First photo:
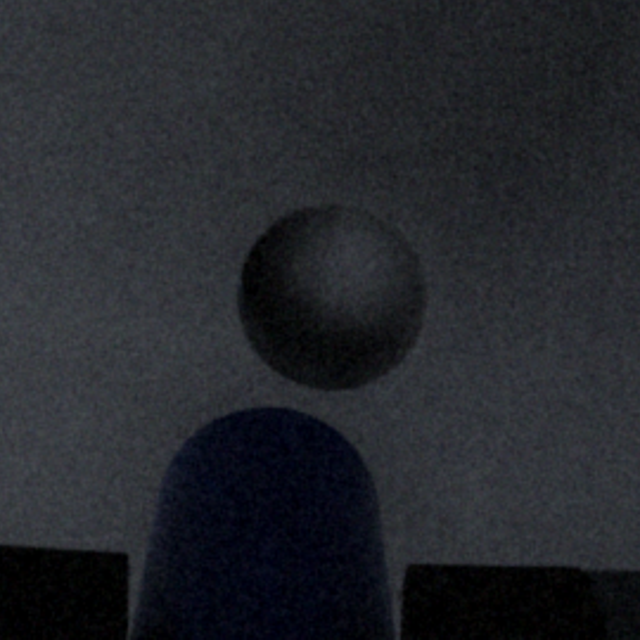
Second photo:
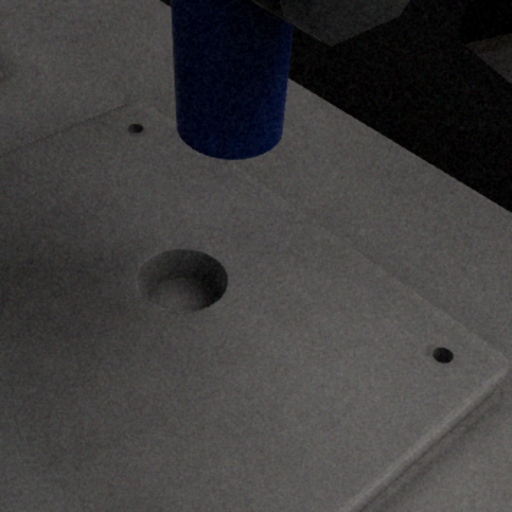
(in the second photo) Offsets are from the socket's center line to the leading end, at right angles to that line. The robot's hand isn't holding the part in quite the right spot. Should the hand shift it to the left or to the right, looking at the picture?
It should shift it to the left.

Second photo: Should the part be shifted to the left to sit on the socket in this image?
Yes

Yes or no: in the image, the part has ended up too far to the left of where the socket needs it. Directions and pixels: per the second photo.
No
